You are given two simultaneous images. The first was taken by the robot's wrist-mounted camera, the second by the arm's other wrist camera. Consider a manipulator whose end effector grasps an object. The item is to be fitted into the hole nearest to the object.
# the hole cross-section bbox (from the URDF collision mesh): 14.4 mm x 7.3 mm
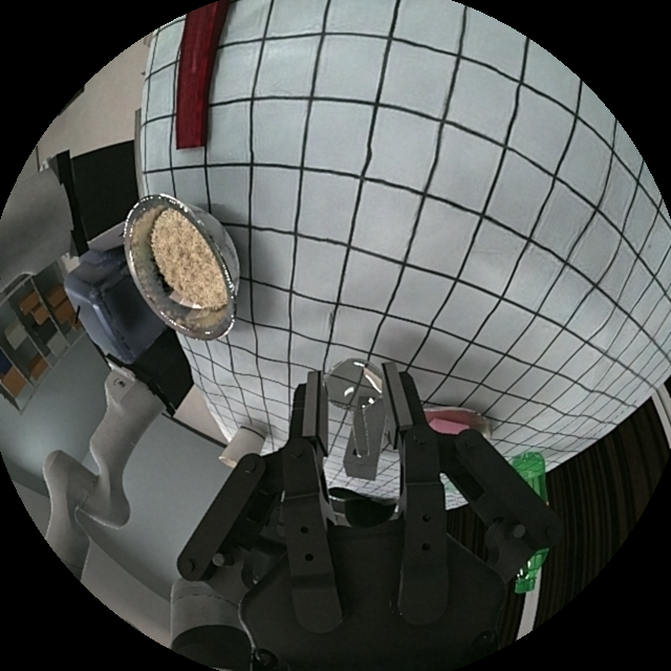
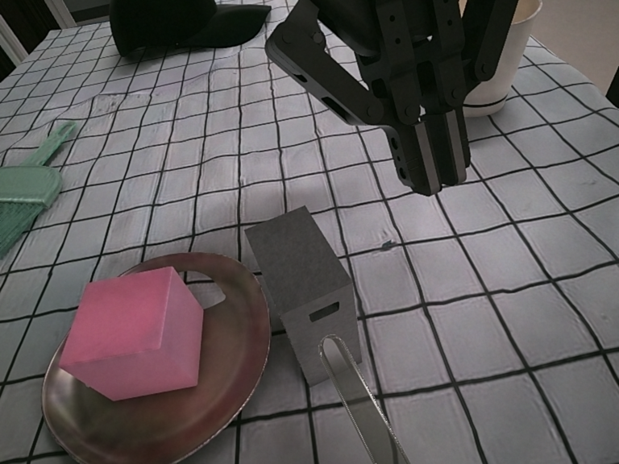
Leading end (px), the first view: (363, 456)
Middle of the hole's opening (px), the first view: (360, 452)
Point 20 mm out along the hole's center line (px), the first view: (359, 444)
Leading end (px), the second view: (326, 337)
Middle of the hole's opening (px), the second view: (324, 312)
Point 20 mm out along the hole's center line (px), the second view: (345, 352)
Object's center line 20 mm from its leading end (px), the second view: (350, 384)
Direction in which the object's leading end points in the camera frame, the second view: [-0.40, -0.62, 0.67]
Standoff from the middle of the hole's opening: 15.4 mm
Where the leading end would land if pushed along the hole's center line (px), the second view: (310, 306)
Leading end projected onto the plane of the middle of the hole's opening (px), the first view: (363, 461)
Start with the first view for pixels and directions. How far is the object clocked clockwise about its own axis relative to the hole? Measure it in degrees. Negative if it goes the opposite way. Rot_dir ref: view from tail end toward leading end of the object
-18.6
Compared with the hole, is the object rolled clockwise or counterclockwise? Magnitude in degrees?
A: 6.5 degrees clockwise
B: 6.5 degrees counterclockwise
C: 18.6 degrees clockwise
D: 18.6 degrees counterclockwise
D
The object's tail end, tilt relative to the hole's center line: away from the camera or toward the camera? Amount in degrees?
1.0 degrees toward
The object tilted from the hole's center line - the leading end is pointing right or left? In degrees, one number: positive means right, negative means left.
1.5
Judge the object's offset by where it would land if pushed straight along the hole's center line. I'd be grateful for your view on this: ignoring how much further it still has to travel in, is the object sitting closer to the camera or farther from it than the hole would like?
closer
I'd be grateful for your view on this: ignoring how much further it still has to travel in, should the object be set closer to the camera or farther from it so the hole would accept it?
farther
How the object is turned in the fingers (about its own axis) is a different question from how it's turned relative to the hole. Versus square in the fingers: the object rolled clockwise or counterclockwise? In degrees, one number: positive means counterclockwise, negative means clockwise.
2.1
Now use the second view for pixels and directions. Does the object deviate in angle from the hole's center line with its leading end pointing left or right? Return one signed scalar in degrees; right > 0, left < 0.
-1.3
